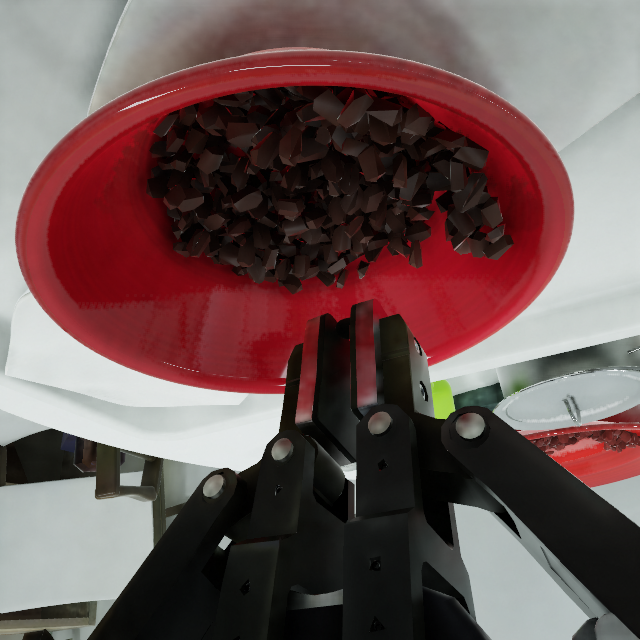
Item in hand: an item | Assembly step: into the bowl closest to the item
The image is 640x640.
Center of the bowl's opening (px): x=308, y=291
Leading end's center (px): x=352, y=322
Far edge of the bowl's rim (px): x=322, y=385
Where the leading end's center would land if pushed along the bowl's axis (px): x=346, y=266

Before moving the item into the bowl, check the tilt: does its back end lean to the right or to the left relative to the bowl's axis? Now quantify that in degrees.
0°

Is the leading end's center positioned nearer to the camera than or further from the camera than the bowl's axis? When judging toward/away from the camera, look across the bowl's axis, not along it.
Nearer
